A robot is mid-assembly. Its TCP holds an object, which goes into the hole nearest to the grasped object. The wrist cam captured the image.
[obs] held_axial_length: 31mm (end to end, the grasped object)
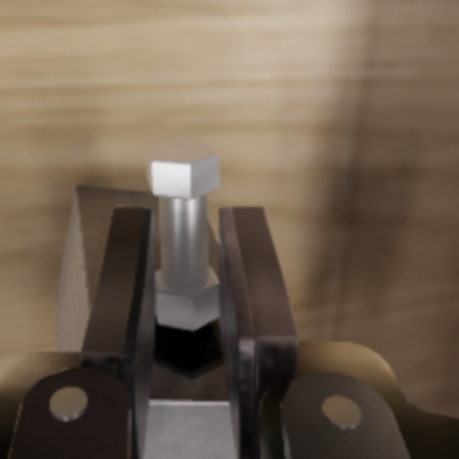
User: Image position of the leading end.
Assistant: (186, 311)

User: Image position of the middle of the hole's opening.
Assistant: (180, 339)

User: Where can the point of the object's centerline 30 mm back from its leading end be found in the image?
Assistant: (181, 156)

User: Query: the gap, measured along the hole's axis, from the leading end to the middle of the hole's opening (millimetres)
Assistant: 4 mm

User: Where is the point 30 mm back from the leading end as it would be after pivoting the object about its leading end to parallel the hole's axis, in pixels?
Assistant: (221, 165)

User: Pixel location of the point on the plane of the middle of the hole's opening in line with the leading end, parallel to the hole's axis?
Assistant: (181, 330)

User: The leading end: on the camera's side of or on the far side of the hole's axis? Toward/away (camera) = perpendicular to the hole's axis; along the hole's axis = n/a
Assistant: Far side

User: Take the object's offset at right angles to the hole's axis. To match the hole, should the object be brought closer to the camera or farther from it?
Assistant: Closer

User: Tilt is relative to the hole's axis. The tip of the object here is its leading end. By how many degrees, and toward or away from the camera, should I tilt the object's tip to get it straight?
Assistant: 2 degrees, away from the camera.

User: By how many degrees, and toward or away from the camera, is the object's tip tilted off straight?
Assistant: 2 degrees, toward the camera.

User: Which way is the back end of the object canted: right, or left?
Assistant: It's canted left.

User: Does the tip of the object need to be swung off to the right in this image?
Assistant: No.
